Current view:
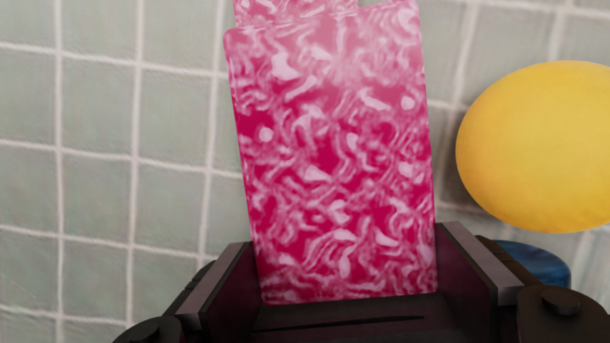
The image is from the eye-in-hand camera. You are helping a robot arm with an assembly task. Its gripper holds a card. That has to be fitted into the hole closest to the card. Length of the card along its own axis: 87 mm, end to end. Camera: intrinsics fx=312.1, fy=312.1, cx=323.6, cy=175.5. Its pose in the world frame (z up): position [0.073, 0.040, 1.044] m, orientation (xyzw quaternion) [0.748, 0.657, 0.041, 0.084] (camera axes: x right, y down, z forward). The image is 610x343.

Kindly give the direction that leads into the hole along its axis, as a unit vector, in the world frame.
[1.00, 0.00, 0.00]
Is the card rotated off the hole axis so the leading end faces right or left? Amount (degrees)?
1° left
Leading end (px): (349, 300)
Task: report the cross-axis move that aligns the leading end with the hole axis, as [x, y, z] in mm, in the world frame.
[0.0, -7.9, 6.3]
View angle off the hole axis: 55°
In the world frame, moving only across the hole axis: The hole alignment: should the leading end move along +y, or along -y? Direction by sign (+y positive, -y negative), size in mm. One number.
-7.9
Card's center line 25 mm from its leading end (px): (341, 225)
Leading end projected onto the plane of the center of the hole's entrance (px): (350, 309)
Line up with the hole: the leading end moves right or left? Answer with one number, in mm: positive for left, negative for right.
8.5
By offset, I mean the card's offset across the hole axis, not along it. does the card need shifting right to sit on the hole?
no
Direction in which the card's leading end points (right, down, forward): [0.11, 0.98, 0.14]
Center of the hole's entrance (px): (325, 324)
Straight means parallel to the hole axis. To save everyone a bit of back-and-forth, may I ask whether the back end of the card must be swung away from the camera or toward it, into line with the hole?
Toward
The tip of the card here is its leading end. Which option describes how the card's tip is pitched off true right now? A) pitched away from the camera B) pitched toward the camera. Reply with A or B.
B
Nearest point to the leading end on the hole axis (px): (324, 314)
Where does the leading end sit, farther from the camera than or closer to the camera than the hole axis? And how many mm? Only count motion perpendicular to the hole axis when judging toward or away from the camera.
5.6 mm farther
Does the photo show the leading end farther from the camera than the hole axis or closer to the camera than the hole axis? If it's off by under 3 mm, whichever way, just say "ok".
Farther
